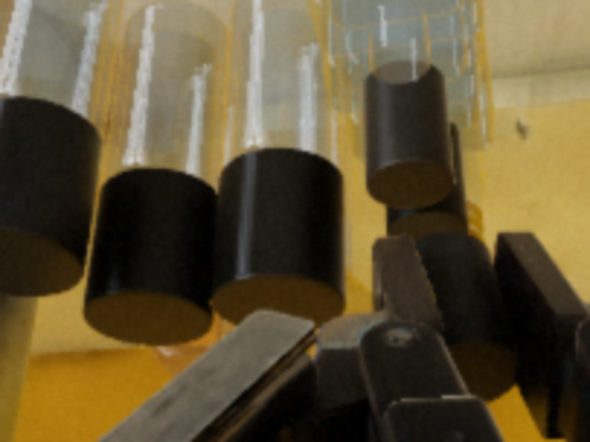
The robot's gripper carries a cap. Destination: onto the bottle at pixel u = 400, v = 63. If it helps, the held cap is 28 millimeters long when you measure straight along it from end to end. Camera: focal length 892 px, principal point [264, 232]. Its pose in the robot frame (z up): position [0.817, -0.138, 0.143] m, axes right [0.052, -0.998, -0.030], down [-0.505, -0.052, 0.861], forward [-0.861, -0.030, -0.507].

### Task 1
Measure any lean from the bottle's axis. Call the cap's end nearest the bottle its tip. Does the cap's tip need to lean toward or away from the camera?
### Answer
It needs to lean toward the camera.
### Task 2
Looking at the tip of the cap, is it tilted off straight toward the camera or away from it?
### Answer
Away
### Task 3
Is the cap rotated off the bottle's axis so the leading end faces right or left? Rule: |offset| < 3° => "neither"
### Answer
left
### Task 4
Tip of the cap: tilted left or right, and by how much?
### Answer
Left by 5.6°
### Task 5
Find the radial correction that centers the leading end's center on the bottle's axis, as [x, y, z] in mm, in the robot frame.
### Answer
[16.0, 9.7, 0.0]
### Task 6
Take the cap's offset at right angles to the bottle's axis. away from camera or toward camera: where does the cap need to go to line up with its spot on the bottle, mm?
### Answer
toward camera, 17.8 mm
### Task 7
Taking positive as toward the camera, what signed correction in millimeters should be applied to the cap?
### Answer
+17.8 mm
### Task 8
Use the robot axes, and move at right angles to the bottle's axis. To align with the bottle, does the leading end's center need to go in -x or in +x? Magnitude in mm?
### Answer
16.0 mm +x
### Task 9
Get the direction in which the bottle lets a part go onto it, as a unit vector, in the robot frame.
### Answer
[0.00, 0.00, -1.00]
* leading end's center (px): [442, 266]
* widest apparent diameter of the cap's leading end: 98 px
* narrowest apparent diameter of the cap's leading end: 67 px
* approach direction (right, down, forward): [0.03, -0.86, 0.51]
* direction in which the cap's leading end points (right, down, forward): [-0.01, -0.68, 0.74]
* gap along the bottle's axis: 38.1 mm
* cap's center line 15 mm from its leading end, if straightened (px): [448, 336]
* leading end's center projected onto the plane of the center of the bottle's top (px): [430, 114]
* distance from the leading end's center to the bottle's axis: 18.7 mm
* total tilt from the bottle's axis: 17.1°
